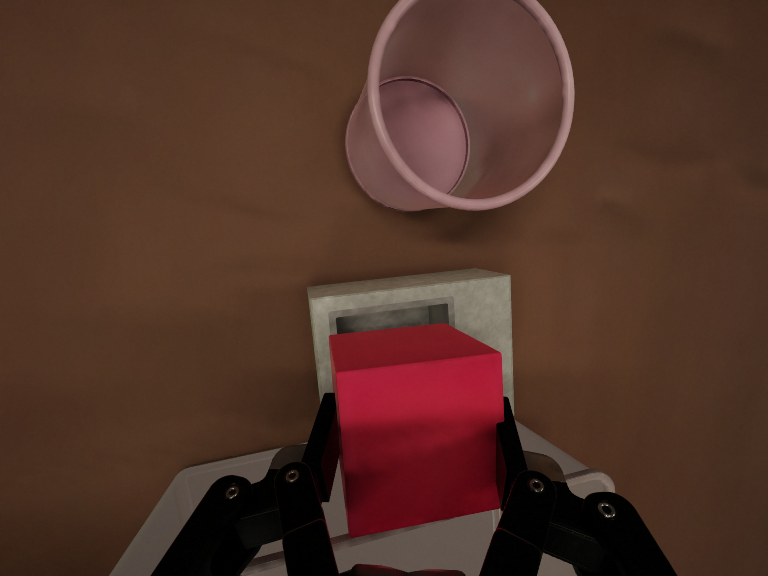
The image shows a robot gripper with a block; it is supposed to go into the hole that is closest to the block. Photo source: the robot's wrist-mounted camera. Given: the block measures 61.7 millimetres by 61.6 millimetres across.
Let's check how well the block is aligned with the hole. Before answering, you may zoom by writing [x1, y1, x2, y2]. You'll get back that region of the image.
[240, 220, 500, 480]
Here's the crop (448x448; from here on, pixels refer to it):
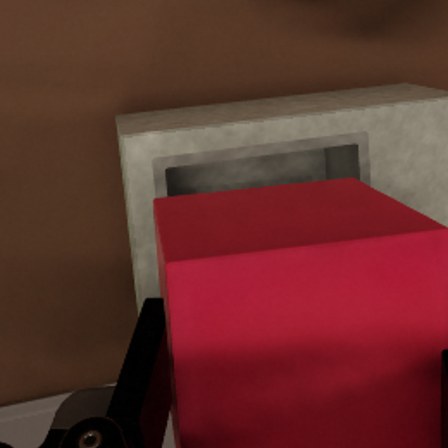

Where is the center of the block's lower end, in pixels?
(262, 286)

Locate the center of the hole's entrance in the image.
(272, 250)

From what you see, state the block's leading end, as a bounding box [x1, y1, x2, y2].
[152, 176, 364, 399]

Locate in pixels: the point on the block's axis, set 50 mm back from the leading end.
(307, 361)

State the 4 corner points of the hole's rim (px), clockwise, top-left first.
(164, 168), (358, 143), (368, 324), (184, 360)

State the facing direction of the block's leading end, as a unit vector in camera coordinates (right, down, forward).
[-0.18, -0.09, 0.98]

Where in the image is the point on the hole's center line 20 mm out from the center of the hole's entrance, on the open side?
(289, 273)

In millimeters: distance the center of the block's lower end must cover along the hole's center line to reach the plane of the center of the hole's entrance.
17.2 mm

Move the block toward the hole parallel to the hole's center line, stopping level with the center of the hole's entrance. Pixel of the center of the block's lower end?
(249, 266)

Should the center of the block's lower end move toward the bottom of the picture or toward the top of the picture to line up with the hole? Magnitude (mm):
up, 4.8 mm

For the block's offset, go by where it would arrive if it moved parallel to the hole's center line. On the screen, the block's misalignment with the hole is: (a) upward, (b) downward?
(b) downward

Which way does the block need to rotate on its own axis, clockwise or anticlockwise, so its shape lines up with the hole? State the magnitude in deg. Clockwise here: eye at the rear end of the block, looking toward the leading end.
anticlockwise, 1°

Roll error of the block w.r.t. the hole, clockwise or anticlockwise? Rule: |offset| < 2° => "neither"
neither

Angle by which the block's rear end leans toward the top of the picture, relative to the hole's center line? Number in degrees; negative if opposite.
3

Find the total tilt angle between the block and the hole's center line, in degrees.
4°
